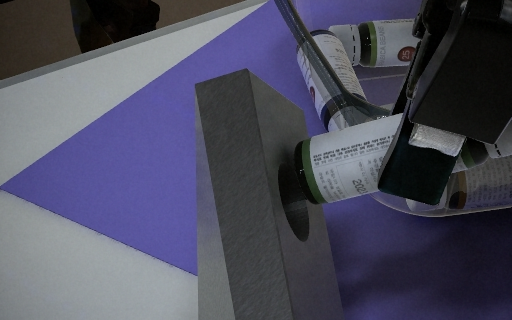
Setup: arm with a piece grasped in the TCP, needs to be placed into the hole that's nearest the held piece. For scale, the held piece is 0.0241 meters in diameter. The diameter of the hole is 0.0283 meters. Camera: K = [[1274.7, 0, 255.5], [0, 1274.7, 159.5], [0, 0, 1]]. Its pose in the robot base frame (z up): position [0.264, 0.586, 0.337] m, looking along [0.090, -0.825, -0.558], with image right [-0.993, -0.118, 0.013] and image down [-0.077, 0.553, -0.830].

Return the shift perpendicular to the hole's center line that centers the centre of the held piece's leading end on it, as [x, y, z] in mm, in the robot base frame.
[0.2, 16.6, 0.4]
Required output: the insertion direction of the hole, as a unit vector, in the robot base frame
[0.92, 0.00, -0.40]
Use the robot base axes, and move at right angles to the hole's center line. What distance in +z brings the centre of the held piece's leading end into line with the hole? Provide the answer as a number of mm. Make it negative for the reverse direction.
0.4
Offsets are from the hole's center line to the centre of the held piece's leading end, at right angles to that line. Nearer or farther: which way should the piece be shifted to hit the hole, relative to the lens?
Nearer
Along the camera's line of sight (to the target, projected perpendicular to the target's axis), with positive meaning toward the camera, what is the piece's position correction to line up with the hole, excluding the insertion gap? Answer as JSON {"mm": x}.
{"mm": 14.4}
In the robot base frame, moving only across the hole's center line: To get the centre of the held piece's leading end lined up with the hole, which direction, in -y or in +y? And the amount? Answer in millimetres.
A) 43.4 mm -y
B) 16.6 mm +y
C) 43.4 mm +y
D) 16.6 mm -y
B
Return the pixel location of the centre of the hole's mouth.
(294, 201)
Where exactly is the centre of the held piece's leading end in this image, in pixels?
(303, 174)
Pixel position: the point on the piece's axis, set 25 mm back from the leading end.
(371, 157)
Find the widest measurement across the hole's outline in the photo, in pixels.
83 px
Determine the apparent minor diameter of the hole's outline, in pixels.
24 px
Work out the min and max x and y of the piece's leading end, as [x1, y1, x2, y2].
[291, 143, 315, 205]
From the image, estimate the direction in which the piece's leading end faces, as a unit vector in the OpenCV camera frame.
[-0.92, 0.24, 0.31]
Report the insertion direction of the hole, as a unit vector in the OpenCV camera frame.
[-0.92, 0.26, 0.30]
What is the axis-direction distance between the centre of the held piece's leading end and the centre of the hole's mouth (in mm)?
1.9 mm
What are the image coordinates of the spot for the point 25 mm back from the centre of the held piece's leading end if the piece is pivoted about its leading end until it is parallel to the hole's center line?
(370, 155)
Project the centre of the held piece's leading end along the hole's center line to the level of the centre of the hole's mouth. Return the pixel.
(298, 175)
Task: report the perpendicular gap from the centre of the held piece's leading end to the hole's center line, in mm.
16.6 mm
